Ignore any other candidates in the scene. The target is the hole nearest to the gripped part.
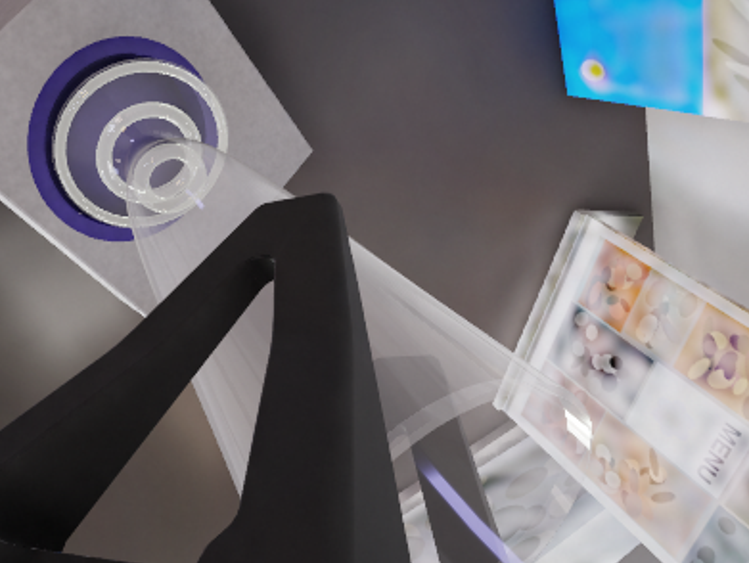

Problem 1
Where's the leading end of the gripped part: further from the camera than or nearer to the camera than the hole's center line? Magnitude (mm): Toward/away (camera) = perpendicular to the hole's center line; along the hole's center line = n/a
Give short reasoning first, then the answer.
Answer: Leading end at [144, 146], hole at [131, 142]
Gap along the axis ≈ 8.1 mm
Pushed straight in, it lands at [131, 141]
Its miss has a component of 0.4 px nearer to the camera
Scale that way ≈ 2.95 px/mm
Offset = 0.4 / 2.95 = 0.1 mm
Answer: Nearer, 0.1 mm
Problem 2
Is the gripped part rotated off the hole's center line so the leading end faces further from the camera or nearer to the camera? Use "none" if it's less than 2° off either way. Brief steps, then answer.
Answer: Leading end at [144, 146]
50 mm back along its center line: [200, 216]
If it were straight, that would be at [241, 180]
The difference has a component of 21.6 px nearer to the camera
At about 3.28 px/mm, that's 21.6 / 3.28 = 6.6 mm
Its rear end leans asin(6.6 / 50) = 8° that way, so its leading end points further from the camera
Answer: Further
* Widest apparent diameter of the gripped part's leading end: 178 px
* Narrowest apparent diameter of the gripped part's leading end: 163 px
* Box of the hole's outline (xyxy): [45, 53, 206, 226]
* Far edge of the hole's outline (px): [200, 167]
